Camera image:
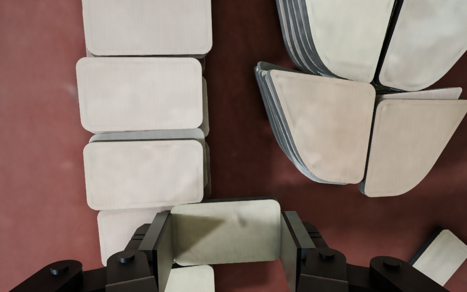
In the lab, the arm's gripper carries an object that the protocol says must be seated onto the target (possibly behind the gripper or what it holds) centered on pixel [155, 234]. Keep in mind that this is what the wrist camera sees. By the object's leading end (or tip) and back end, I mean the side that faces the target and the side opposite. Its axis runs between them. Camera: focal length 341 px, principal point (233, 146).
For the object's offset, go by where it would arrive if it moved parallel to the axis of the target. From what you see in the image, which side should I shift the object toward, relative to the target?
The left
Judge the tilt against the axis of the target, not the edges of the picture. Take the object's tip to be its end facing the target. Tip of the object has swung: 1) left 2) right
2
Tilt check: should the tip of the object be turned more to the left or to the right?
left
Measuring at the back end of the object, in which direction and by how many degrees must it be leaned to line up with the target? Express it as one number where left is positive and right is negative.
-9°
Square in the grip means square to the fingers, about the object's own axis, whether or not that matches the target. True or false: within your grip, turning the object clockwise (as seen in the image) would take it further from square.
False
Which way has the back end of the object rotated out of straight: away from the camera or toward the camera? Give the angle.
Toward the camera, 2°
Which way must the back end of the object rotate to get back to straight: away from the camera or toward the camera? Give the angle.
Away from the camera, 2°
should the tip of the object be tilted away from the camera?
no
